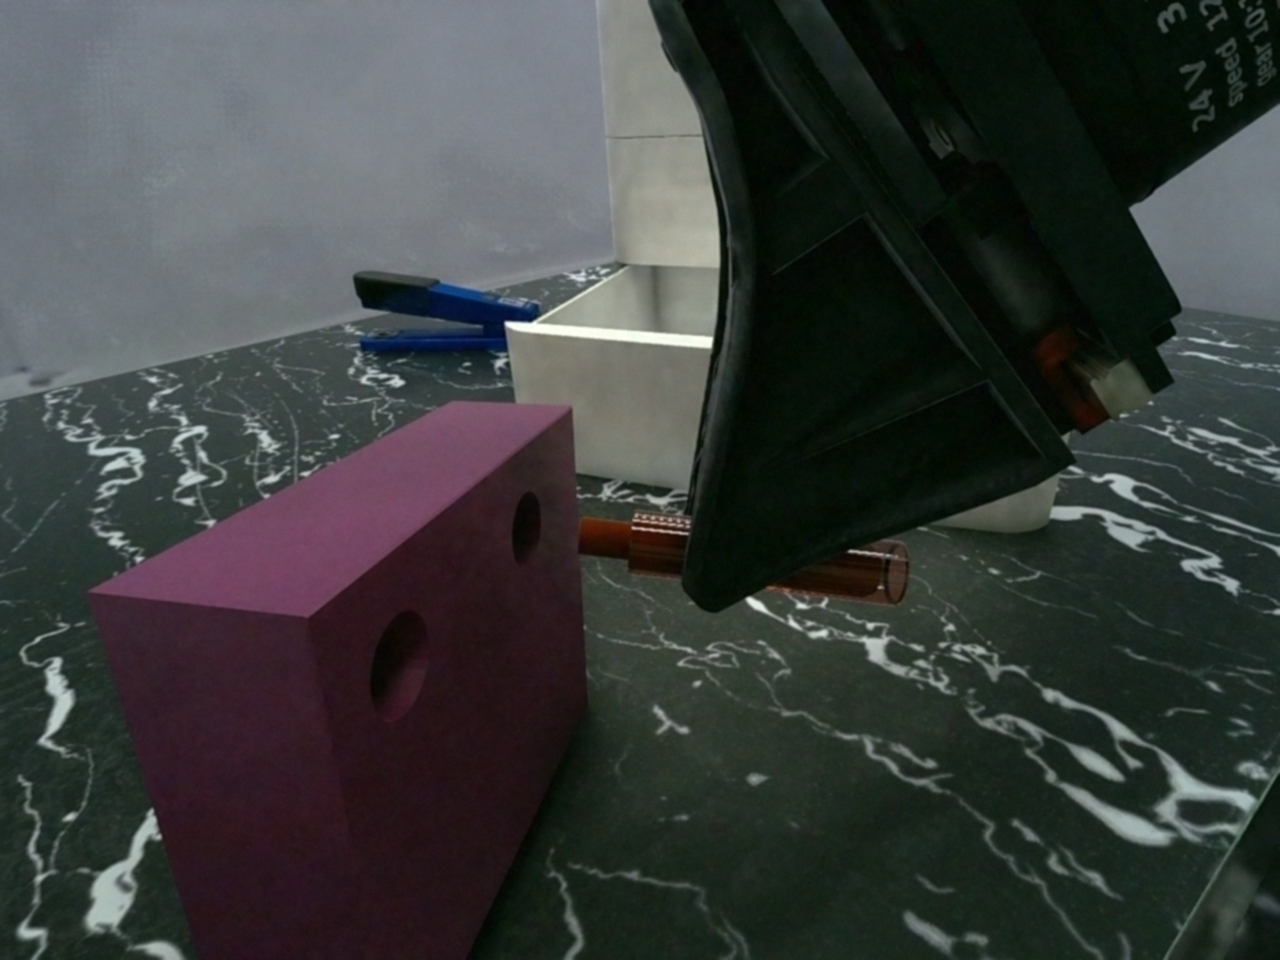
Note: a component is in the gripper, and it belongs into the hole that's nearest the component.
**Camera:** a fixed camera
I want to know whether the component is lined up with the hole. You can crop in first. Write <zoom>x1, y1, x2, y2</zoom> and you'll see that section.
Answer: <zoom>470, 400, 730, 660</zoom>
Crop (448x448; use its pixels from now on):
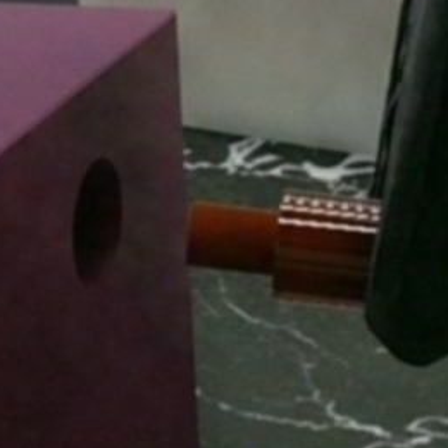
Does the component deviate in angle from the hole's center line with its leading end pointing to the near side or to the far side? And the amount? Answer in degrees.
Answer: Near side, 13°
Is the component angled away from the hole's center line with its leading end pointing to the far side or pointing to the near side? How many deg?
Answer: Near side, 13°
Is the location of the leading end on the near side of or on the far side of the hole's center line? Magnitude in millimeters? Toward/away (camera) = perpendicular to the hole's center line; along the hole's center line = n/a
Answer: Near side, 3.5 mm
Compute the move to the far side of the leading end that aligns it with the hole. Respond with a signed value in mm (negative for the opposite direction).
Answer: 3.5
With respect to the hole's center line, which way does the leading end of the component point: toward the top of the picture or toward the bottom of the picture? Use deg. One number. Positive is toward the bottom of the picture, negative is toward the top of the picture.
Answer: -2
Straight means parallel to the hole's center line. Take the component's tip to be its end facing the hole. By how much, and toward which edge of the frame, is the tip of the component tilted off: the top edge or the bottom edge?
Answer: 2° toward the top edge
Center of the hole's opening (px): (98, 223)
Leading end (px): (190, 233)
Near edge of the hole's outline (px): (73, 221)
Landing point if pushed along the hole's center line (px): (89, 225)
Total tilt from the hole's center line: 13°
